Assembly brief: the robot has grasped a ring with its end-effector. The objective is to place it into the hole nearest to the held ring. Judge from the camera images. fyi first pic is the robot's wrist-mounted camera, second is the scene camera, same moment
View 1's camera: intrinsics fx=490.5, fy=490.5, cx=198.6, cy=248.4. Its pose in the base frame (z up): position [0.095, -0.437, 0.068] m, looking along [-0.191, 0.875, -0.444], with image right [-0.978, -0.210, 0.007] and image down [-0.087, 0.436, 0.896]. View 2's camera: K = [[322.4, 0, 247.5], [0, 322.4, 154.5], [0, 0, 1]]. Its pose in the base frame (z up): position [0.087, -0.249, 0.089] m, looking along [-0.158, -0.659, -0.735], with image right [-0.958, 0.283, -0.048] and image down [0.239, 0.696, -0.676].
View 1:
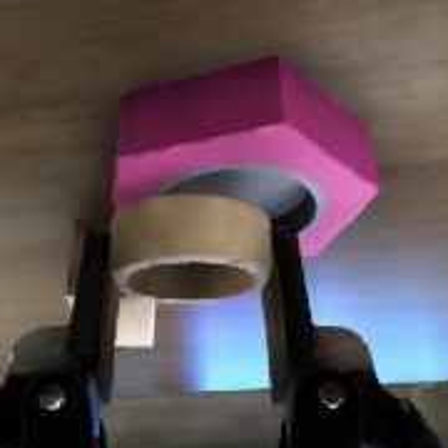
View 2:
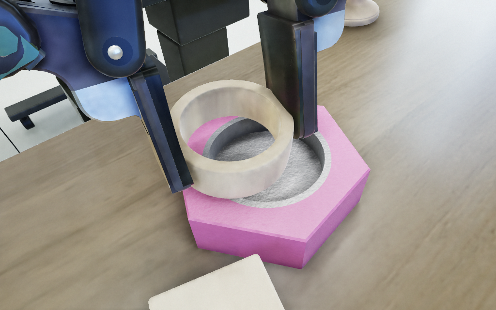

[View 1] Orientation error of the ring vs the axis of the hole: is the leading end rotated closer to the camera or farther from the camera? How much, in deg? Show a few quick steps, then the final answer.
If it were straight, the ring would be seen about 61° from end-on
It's seen about 67° from end-on
Its rear end leans 67 - 61 = 6° farther from the camera, so its leading end points closer to the camera
Answer: 6° closer
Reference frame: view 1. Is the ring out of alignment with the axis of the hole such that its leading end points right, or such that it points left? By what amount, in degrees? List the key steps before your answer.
Leading end at (190, 228)
10 mm back along its center line: (190, 265)
If it were straight, that would be at (190, 263)
The difference has a component of 0.3 px right
At about 3.99 px/mm, that's 0.3 / 3.99 = 0.1 mm
Its rear end leans asin(0.1 / 10) = 1° that way, so its leading end points left
Answer: 1° left
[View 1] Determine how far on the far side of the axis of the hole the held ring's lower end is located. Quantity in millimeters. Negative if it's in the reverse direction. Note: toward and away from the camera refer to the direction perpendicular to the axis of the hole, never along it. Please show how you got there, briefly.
View 1: leading end at (190, 228), hole at (234, 216)
View 2: leading end at (231, 149), hole at (265, 153)
Let g be the gap along the axis, d the offset away from view 1's camera, and s the offset to the right in view 1
s ≈ -11.8 mm
In view 1 it looks 2.5 mm out along the axis: 0.87 g + 0.5 d + 0.03 s = 2.5
In view 2 it looks 1.7 mm out along the axis: 0.68 g - 0.62 d + 0.39 s = 1.7
Solving: g = 5.6 mm, d = -4.0 mm
Answer: -4.0
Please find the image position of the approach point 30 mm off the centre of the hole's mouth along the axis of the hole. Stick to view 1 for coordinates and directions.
(239, 323)
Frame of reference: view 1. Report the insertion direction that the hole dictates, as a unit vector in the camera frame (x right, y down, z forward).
[-0.01, -0.90, 0.44]
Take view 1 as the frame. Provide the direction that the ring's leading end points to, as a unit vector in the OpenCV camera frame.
[-0.02, -0.94, 0.35]
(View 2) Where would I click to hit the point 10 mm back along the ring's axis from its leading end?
(230, 130)
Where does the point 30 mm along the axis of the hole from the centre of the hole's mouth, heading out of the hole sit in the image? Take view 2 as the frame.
(265, 86)
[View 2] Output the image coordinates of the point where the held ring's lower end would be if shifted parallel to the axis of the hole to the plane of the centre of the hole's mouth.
(232, 159)
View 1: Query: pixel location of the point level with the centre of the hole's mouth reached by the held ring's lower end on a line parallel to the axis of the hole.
(190, 209)
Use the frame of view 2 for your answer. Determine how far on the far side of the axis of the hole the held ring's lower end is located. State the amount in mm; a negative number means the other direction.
-2.0
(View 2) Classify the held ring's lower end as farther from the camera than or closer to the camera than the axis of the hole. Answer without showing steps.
Closer
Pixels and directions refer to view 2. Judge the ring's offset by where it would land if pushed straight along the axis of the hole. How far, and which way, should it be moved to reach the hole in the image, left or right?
12.3 mm right
